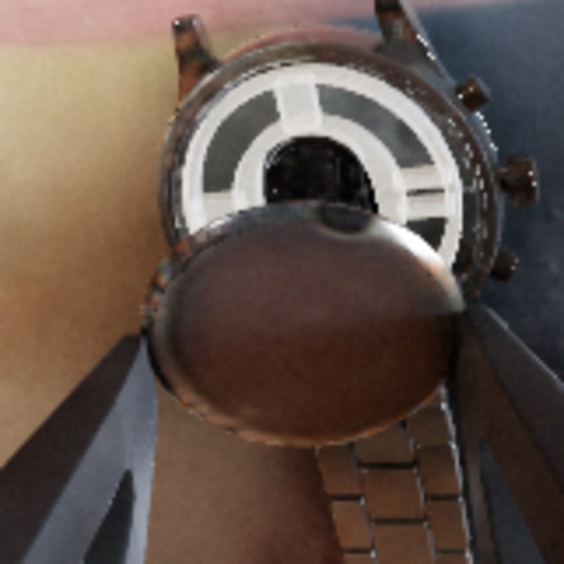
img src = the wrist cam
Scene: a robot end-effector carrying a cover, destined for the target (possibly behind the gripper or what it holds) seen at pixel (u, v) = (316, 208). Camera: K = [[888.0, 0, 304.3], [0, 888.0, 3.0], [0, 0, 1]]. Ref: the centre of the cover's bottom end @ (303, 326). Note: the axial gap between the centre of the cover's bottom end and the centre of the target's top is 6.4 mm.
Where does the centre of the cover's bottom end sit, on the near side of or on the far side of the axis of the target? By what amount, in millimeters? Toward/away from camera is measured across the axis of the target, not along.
far side, 12 mm
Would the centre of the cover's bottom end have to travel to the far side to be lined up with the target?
no
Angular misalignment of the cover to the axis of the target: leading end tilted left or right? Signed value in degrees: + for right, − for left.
-15.7
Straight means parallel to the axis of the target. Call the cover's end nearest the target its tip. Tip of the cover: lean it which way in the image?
Right
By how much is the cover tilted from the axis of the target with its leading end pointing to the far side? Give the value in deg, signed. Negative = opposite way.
-7.8
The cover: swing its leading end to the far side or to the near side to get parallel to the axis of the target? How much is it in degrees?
far side, 7.8°
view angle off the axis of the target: 28.4°
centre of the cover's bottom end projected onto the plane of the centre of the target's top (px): (313, 297)
